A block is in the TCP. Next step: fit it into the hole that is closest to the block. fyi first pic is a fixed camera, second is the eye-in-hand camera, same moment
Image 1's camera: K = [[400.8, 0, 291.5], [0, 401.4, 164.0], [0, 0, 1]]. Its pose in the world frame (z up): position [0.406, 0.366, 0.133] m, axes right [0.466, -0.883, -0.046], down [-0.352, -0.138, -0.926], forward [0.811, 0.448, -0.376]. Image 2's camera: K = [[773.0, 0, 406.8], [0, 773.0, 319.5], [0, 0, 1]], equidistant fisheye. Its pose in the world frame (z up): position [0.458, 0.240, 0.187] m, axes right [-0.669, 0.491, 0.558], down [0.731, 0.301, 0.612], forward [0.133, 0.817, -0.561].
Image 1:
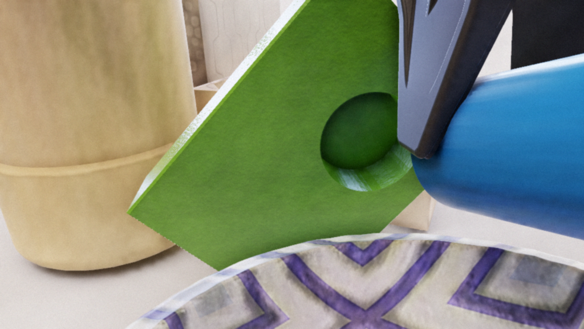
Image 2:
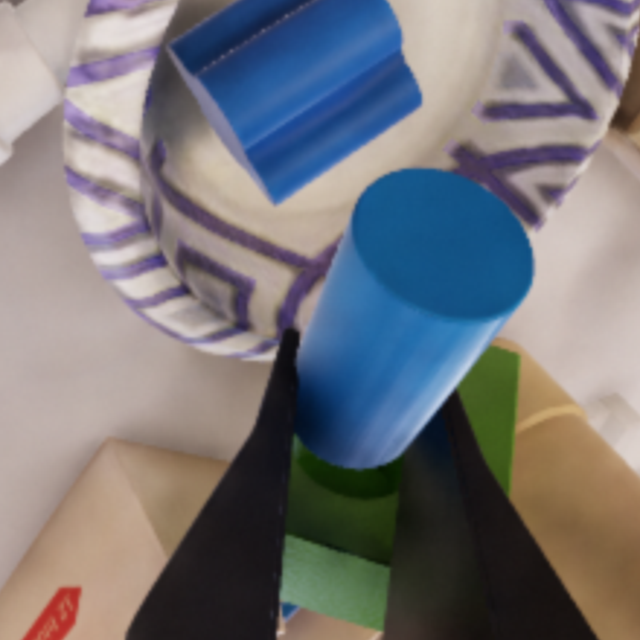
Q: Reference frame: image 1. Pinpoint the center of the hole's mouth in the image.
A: (371, 144)
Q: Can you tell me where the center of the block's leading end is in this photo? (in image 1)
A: (466, 145)
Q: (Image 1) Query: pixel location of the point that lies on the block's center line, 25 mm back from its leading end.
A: (564, 147)
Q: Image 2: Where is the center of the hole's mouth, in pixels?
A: (354, 450)
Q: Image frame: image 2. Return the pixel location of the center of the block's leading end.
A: (351, 405)
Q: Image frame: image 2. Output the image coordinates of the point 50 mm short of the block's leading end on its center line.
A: (428, 270)
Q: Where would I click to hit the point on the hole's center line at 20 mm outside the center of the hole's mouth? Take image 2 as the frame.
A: (373, 393)
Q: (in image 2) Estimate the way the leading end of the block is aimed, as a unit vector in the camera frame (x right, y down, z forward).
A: [-0.30, 0.52, 0.80]
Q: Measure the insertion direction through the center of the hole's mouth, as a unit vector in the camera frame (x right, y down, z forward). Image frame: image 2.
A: [-0.27, 0.77, 0.57]
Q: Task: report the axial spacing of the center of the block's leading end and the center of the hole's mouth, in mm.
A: 28.2 mm
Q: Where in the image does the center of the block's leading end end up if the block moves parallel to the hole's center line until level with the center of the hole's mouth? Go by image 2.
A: (324, 488)
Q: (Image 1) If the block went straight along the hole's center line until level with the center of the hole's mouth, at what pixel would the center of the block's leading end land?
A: (416, 114)
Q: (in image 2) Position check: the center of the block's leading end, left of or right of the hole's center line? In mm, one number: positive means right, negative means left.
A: -3.8
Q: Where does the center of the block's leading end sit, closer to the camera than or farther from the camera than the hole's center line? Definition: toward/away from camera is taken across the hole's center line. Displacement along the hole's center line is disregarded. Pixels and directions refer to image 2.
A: Closer
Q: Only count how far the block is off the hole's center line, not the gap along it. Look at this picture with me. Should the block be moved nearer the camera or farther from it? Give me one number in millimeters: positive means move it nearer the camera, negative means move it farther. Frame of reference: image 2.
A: -15.2 mm
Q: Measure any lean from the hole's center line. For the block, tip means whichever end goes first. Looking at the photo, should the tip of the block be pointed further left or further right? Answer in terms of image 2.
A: It should be pointed further right.
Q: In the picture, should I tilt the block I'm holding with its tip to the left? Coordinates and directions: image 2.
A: No
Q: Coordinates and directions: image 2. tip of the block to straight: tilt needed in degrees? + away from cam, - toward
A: -18.8°
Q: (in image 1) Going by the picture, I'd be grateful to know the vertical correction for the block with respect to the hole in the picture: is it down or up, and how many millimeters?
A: Down, 8.6 mm
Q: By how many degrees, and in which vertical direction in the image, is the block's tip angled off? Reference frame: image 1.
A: 17.8° down
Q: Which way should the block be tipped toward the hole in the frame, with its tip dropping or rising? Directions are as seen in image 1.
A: rising
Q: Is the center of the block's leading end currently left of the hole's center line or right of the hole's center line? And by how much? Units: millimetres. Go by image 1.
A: Right, 13.1 mm
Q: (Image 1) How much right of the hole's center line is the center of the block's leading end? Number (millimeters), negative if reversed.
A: 13.1
